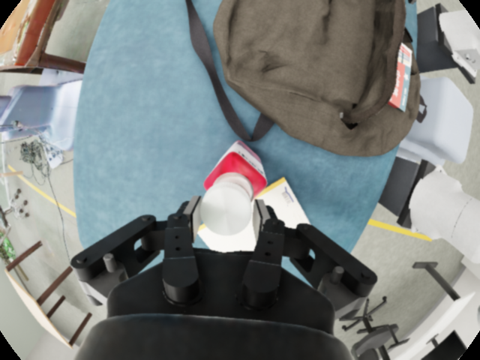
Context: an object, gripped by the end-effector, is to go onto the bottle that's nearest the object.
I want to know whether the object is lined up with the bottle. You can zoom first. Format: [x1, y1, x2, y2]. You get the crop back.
[190, 150, 290, 250]
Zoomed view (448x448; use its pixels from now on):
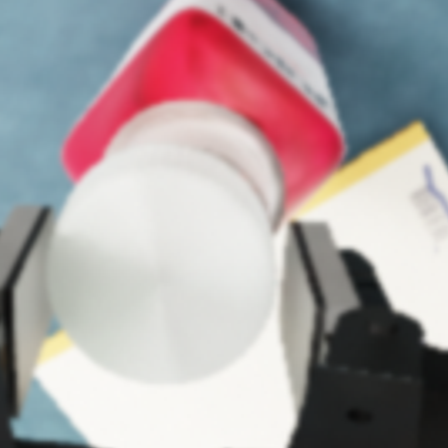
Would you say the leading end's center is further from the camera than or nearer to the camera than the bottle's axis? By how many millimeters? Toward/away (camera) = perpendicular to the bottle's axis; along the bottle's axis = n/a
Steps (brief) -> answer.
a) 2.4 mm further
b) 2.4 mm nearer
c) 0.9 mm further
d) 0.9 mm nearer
Leading end at (165, 248), bottle at (183, 229)
Gap along the axis ≈ 4.8 mm
Pushed straight on, it lands at (167, 237)
Its miss has a component of 11.2 px further from the camera
Scale that way ≈ 4.74 px/mm
Offset = 11.2 / 4.74 = 2.4 mm
Answer: a
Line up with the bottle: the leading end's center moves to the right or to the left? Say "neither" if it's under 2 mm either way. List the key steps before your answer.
Leading end at (165, 248), bottle at (183, 229)
Gap along the axis ≈ 4.8 mm
Pushed straight on, it lands at (167, 237)
Its miss has a component of 13.6 px to the left
Scale that way ≈ 5.16 px/mm
Offset = 13.6 / 5.16 = 2.6 mm
Answer: Right
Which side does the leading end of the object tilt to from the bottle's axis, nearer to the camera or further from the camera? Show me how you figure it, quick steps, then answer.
If it were straight, the object would be seen about 25° from end-on
It's seen about 19° from end-on
Its tail end leans 25 - 19 = 6° nearer to the camera, so its leading end points further from the camera
Answer: Further
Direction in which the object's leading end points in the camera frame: [-0.03, -0.20, 0.98]
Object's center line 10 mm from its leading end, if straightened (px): (159, 271)
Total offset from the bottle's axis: 3.5 mm
